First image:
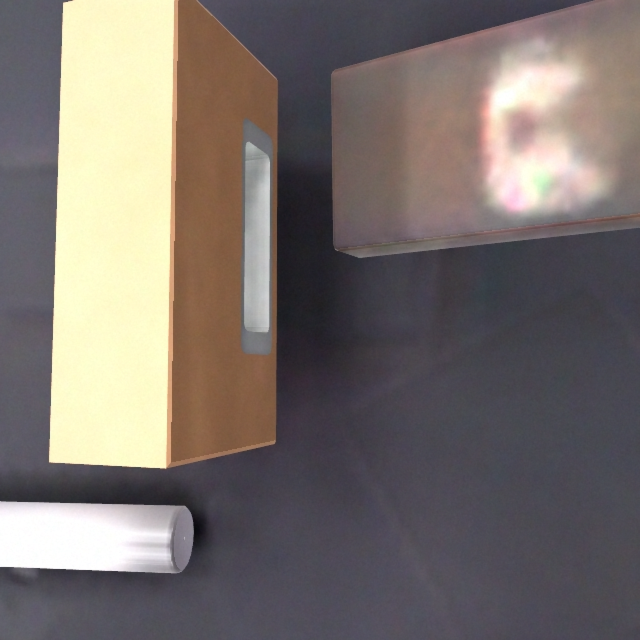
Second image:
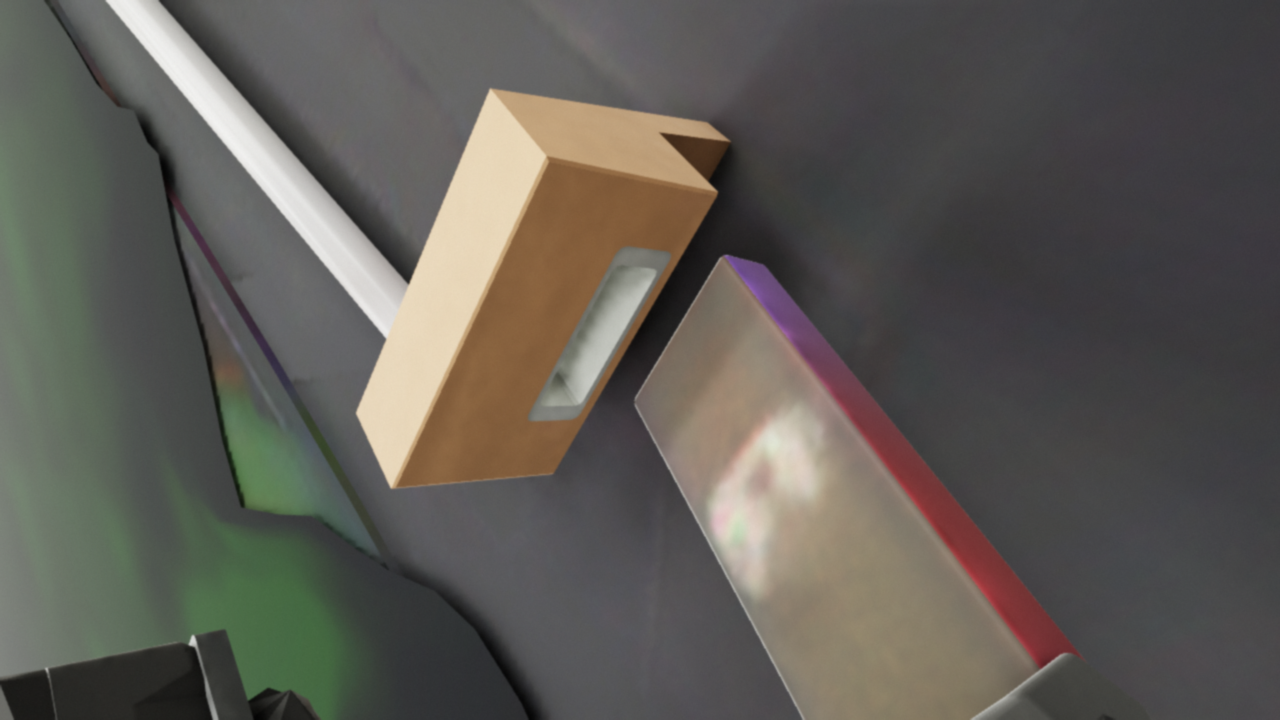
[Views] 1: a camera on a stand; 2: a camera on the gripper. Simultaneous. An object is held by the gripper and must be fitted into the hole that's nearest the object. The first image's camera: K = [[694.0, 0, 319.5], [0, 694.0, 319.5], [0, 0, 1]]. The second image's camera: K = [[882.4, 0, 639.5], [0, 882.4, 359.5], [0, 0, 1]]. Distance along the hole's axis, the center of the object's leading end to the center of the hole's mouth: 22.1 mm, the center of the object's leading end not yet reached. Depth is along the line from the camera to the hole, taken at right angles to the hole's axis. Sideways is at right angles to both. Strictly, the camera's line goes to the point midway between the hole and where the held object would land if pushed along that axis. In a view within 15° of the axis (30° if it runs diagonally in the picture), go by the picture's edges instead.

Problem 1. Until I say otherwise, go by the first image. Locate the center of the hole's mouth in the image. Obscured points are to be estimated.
(257, 239)
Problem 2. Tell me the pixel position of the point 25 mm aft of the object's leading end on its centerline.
(424, 150)
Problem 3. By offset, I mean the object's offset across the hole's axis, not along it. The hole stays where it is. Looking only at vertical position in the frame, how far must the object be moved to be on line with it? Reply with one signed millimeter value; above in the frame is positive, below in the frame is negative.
-18.2 mm
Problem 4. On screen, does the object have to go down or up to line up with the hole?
Down
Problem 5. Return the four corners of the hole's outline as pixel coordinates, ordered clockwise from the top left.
(245, 139), (270, 156), (269, 333), (244, 330)
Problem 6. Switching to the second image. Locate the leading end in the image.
(695, 333)
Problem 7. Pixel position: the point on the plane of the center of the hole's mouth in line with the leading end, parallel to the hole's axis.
(653, 283)
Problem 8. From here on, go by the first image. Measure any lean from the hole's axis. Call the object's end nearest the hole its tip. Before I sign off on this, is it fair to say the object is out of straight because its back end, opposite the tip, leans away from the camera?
No
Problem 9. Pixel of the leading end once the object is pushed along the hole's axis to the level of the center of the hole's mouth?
(271, 173)
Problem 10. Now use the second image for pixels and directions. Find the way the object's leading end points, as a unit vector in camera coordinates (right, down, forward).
[-0.36, -0.64, 0.68]
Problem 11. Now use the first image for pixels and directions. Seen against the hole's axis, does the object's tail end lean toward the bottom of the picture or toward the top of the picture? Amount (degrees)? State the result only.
3 degrees up
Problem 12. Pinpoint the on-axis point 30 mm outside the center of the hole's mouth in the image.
(359, 231)
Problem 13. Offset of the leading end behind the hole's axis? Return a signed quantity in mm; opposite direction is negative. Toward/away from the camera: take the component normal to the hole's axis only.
14.4
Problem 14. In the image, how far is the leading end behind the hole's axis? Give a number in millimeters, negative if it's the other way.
14.4
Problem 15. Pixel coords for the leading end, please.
(342, 165)
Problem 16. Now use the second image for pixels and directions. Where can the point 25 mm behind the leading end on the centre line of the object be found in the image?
(735, 395)
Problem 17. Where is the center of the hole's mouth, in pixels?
(596, 339)
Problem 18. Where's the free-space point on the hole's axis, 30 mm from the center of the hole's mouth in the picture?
(649, 412)
